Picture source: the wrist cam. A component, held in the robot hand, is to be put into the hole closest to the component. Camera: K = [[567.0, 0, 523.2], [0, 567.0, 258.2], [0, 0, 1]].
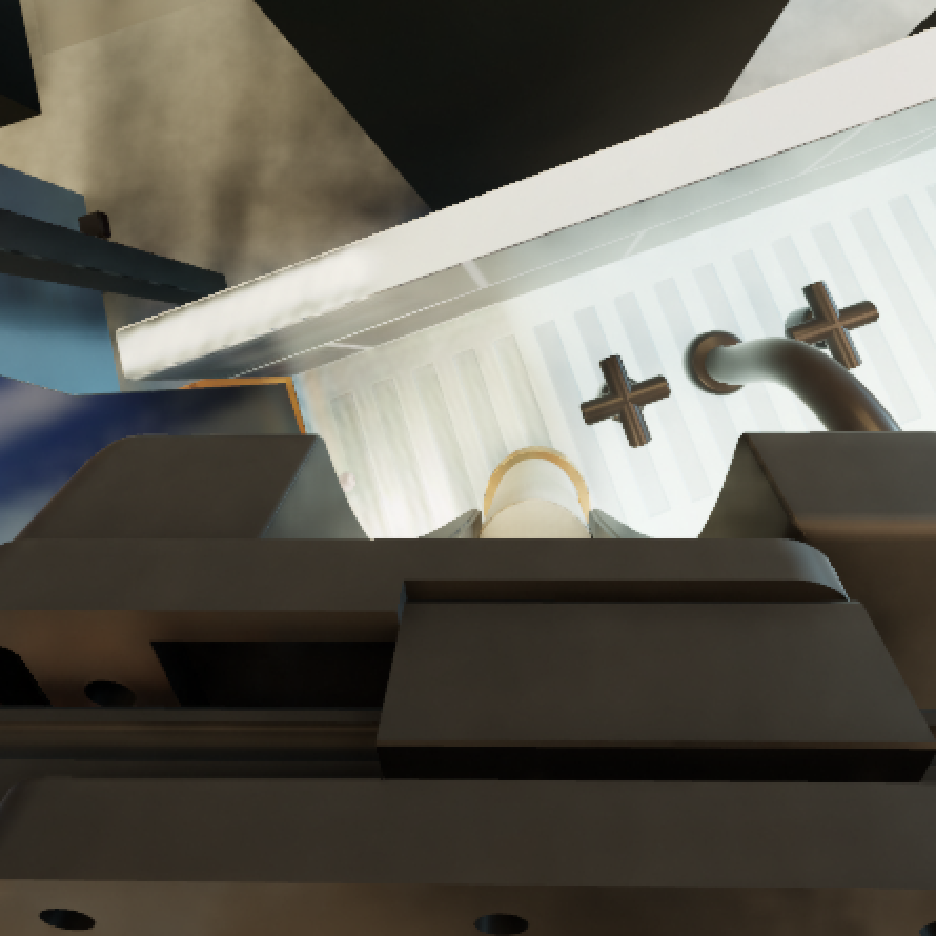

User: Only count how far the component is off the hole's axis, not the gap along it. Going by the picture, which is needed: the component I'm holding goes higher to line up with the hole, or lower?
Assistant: lower
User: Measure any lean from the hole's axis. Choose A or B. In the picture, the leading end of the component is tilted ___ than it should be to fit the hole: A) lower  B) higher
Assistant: A
